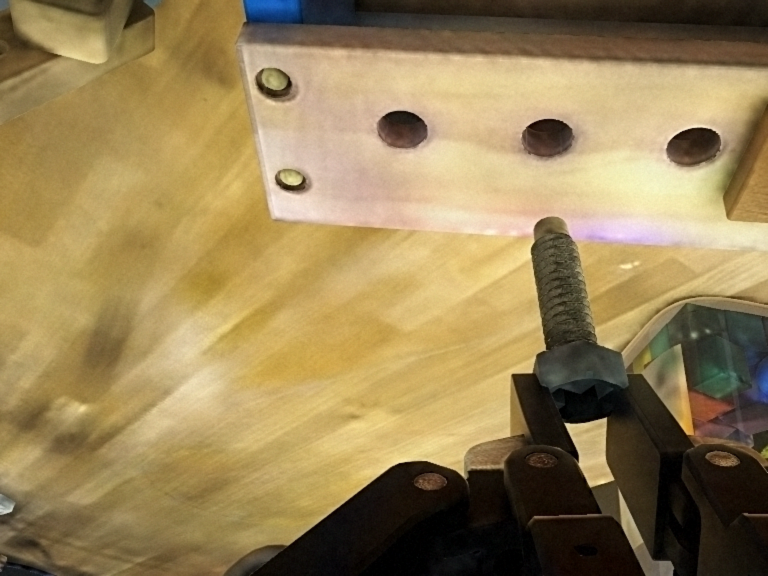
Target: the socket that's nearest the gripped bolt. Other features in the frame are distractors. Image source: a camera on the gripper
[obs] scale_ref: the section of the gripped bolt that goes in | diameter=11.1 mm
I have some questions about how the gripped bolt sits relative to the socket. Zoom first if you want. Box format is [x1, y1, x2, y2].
[370, 30, 730, 390]
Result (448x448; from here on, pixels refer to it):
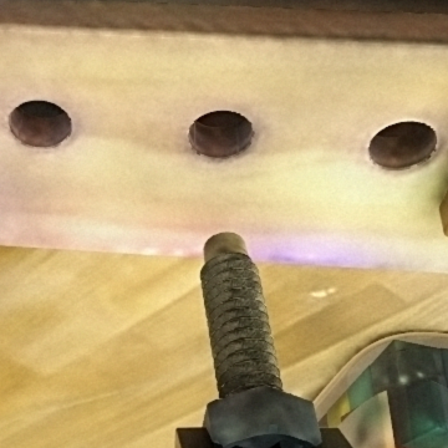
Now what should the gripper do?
Swing the gripped bolt's rear end 6 degrees to the left, pivoting on its leading end. Shift the gripped bolt 2 mm further from the camera. Then push it straight in.
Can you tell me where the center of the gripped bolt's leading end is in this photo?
[223, 244]
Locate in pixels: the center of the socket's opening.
[220, 135]
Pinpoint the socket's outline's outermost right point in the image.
[253, 133]
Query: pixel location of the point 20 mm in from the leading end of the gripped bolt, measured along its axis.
[237, 321]
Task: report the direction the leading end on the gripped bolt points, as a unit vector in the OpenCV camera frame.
[0.01, -0.78, 0.63]
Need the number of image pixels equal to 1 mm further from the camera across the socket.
3.3
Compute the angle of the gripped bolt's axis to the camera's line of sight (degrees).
47
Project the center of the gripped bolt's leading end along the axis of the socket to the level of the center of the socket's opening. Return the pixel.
[219, 128]
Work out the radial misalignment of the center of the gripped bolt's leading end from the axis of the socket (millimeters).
2
